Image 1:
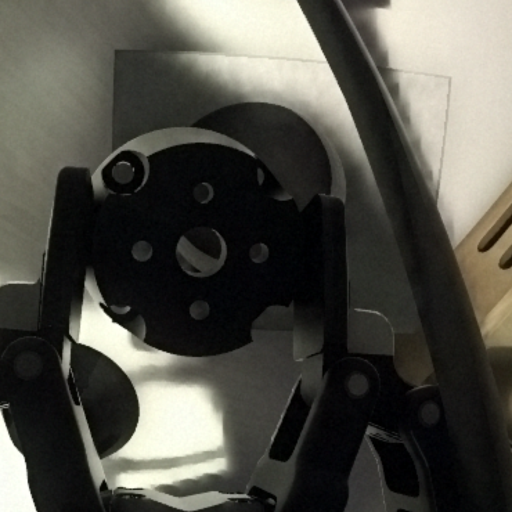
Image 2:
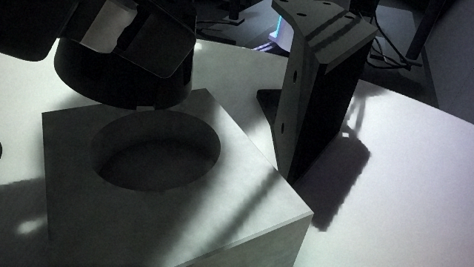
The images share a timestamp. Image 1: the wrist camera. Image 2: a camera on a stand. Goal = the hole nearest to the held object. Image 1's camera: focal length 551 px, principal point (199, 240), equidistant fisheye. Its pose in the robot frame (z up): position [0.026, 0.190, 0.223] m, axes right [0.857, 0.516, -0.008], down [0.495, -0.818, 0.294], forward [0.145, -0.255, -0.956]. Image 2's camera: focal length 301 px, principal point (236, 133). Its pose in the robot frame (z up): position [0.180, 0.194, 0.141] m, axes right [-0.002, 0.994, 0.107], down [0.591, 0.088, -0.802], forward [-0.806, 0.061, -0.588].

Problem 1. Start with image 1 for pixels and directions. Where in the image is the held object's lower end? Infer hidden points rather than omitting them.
(184, 237)
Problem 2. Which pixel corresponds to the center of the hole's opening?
(254, 197)
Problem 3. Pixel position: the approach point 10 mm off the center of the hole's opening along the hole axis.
(256, 204)
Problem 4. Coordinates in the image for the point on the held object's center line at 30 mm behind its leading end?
(197, 248)
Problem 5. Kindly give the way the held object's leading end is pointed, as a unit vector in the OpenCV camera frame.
[-0.13, -0.09, 0.99]
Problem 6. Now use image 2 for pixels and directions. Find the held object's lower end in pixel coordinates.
(128, 70)
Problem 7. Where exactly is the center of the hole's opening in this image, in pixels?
(157, 143)
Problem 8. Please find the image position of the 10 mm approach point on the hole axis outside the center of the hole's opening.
(156, 127)
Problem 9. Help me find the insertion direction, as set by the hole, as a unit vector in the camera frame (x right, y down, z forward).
[-0.11, 0.80, 0.59]
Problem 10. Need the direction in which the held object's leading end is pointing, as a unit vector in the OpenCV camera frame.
[-0.35, 0.75, 0.57]
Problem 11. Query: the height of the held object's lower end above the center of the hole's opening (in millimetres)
30 mm
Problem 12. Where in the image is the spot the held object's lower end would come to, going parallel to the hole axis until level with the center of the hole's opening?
(134, 122)
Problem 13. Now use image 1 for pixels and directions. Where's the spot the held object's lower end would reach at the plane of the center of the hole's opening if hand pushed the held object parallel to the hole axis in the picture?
(187, 211)
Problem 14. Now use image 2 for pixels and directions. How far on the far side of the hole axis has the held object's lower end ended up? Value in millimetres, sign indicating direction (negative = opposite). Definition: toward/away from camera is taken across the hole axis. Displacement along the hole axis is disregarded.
20
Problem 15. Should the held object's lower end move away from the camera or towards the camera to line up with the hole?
Towards
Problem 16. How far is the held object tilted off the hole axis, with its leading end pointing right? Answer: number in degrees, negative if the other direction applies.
-13
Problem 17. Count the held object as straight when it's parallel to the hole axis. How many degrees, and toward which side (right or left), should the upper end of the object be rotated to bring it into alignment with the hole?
13° to the left
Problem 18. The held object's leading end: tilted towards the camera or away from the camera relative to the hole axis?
Away
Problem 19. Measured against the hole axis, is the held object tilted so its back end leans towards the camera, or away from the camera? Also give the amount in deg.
Towards, 5°
